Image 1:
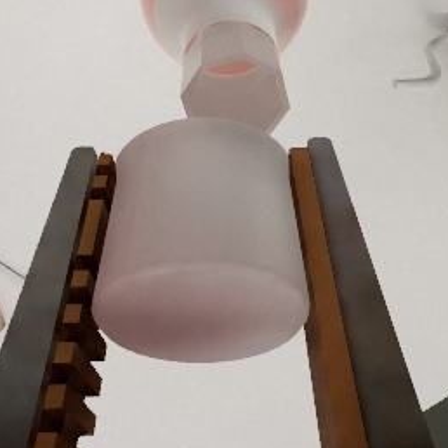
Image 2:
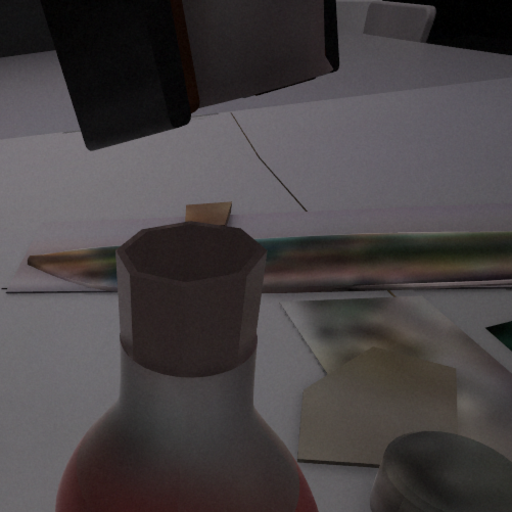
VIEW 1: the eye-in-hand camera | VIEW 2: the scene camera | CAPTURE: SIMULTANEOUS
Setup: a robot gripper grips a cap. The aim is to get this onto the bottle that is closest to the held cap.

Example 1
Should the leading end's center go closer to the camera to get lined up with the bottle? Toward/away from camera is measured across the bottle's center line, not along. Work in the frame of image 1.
Yes
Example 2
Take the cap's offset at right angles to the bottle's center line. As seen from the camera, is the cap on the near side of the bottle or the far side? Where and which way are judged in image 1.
far
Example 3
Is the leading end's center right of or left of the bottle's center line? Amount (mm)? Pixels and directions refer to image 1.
7 mm left
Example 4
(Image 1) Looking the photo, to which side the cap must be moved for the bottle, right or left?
Right
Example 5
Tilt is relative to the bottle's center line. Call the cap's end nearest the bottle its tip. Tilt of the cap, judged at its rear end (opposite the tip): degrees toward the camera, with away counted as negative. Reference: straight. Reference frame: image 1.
-12°
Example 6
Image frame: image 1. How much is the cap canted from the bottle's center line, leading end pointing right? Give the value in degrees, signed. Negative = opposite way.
1
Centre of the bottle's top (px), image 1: (235, 102)
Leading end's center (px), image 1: (203, 180)
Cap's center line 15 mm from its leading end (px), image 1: (202, 267)
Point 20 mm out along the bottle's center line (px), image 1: (242, 163)
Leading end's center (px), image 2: (214, 97)
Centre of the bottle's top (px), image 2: (188, 250)
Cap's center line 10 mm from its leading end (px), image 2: (206, 23)
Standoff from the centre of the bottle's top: 22 mm
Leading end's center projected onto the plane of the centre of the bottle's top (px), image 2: (206, 233)
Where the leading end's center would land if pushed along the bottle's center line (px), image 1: (203, 109)
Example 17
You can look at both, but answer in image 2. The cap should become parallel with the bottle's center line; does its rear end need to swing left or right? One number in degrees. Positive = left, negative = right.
-9
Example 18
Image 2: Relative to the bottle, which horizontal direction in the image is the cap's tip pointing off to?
Right
